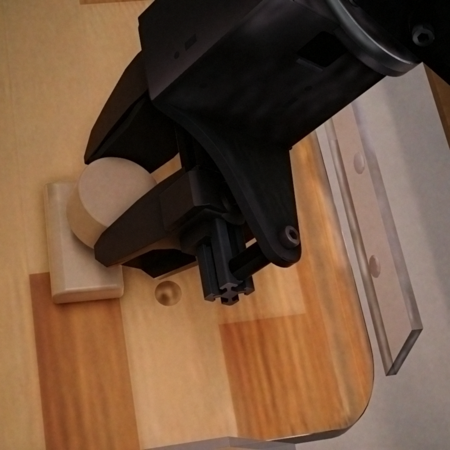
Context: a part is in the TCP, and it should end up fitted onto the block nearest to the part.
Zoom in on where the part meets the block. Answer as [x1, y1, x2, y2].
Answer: [0, 140, 210, 350]
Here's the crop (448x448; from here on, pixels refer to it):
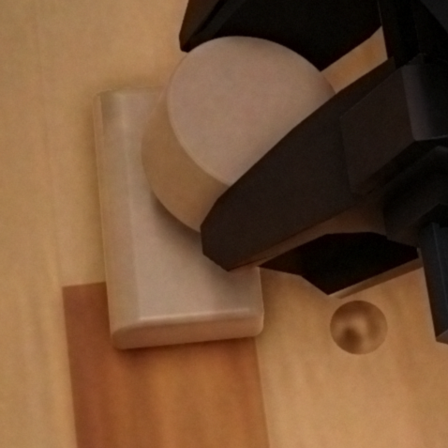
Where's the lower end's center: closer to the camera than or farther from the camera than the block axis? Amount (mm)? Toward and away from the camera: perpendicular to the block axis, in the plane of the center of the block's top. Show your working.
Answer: Lower end at [228, 164], block at [180, 197]
Gap along the axis ≈ 10.2 mm
Pushed straight on, it lands at [228, 193]
Its miss has a component of 3.4 px farther from the camera
Scale that way ≈ 5.96 px/mm
Offset = 3.4 / 5.96 = 0.6 mm
Final answer: Farther, 0.6 mm
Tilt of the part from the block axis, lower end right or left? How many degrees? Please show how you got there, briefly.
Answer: Lower end at [228, 164]
10 mm back along its center line: [249, 129]
If it were straight, that would be at [229, 134]
The difference has a component of 20.7 px right
At about 6.99 px/mm, that's 20.7 / 6.99 = 3.0 mm
Its rear end leans asin(3.0 / 10) = 17° that way, so its lower end points left
Final answer: Left, 17°
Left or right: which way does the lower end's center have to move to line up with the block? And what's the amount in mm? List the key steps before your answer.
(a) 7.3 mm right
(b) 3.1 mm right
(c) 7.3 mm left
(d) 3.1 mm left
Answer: Lower end at [228, 164], block at [180, 197]
Gap along the axis ≈ 10.2 mm
Pushed straight on, it lands at [228, 193]
Its miss has a component of 48.0 px right
Scale that way ≈ 6.62 px/mm
Offset = 48.0 / 6.62 = 7.3 mm
Final answer: c
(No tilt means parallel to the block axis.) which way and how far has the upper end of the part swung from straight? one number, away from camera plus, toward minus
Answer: +6°
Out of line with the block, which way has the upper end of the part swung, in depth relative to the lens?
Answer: Away from the lens
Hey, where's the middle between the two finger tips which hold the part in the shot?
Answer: [247, 156]
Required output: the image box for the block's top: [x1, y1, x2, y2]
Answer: [101, 75, 263, 327]
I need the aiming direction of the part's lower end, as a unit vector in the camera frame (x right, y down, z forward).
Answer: [-0.40, 0.50, 0.77]
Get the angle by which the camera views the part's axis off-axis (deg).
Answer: 36°
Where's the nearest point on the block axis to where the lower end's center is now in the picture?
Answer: [179, 168]
